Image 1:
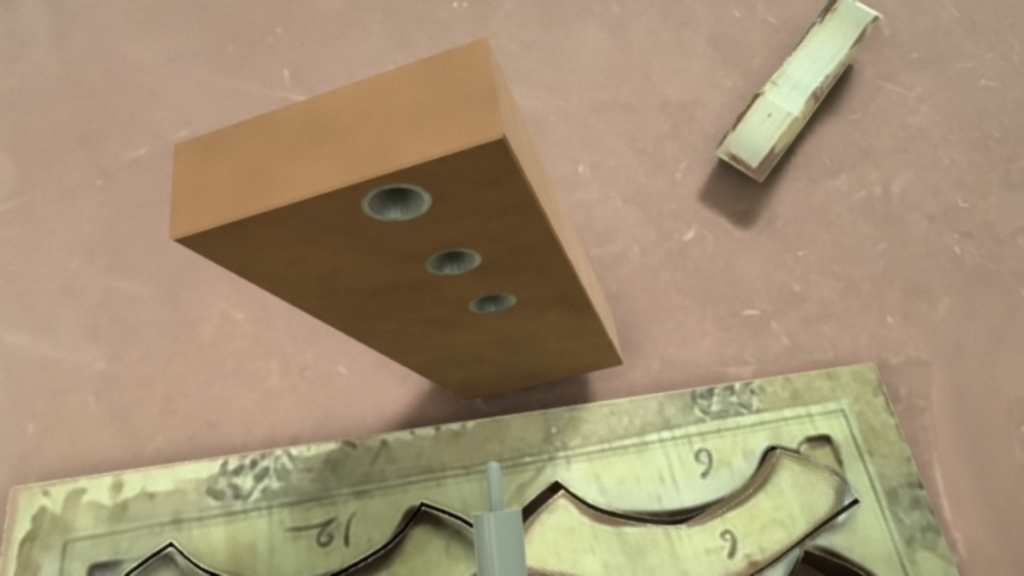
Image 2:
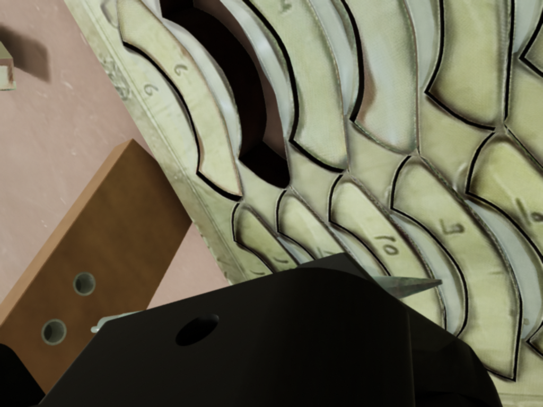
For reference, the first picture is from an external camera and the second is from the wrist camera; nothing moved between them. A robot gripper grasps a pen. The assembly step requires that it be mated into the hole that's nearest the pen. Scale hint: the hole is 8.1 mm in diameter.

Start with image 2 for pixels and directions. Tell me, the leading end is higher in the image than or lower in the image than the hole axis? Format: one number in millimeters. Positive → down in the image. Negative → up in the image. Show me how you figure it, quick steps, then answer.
Leading end at [92, 329], hole at [54, 331]
Gap along the axis ≈ 34.6 mm
Pushed straight in, it lands at [47, 331]
Its miss has a component of 0.3 px up in the image
Scale that way ≈ 2.65 px/mm
Offset = 0.3 / 2.65 = 0.1 mm
Answer: -0.1
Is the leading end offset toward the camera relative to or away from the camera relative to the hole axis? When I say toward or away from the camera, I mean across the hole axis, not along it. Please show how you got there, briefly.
Image 2: leading end at [92, 329], hole at [54, 331]
Image 1: leading end at [492, 460], hole at [452, 262]
Let g be the gap along the axis, d the offset away from image 2's camera, and s the offset downward in image 2
s ≈ -0.1 mm
In image 2 it looks 12.0 mm out along the axis: 0.42 g + 0.91 d = 12.0
In image 1 it looks 30.2 mm out along the axis: 0.9 g + 0.33 d - 0.29 s = 30.2
Solving: g = 34.5 mm, d = -2.8 mm
Answer: toward
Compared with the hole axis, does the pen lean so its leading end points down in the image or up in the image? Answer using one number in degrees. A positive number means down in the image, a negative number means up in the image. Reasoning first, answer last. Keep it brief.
Leading end at [92, 329]
50 mm back along its center line: [202, 314]
If it were straight, that would be at [183, 325]
The difference has a component of 10.4 px up in the image
At about 3.61 px/mm, that's 10.4 / 3.61 = 2.9 mm
Its tail end leans asin(2.9 / 50) = 3° that way, so its leading end points down in the image
Answer: 3
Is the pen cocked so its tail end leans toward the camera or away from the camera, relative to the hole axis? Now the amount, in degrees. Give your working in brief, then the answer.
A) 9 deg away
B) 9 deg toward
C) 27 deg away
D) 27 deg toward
If it were straight, the pen would be seen about 28° from end-on
It's seen about 37° from end-on
Its tail end leans 37 - 28 = 9° away from the camera, so its leading end points toward the camera
Answer: A
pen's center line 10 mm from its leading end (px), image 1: [498, 531]
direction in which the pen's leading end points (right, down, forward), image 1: [-0.09, -0.96, 0.25]
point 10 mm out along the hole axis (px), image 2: [66, 331]
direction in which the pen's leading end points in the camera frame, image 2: [-0.83, 0.22, 0.51]
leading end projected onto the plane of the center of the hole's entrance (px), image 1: [463, 255]
